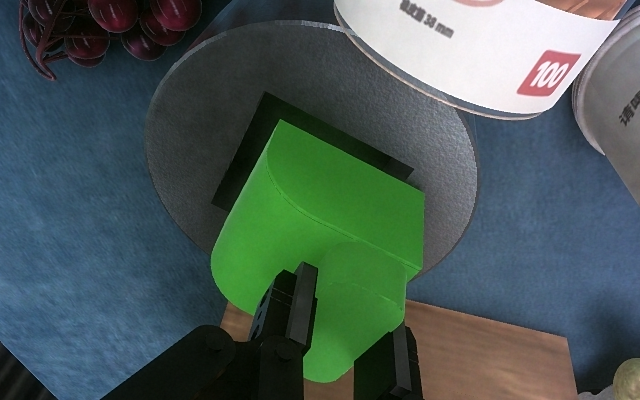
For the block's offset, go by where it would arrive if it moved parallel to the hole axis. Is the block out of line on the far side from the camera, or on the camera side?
On the far side from the camera, 6.2 mm.
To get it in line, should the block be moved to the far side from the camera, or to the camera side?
To the camera side, 6.2 mm.
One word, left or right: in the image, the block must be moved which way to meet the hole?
left
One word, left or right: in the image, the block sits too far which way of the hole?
right
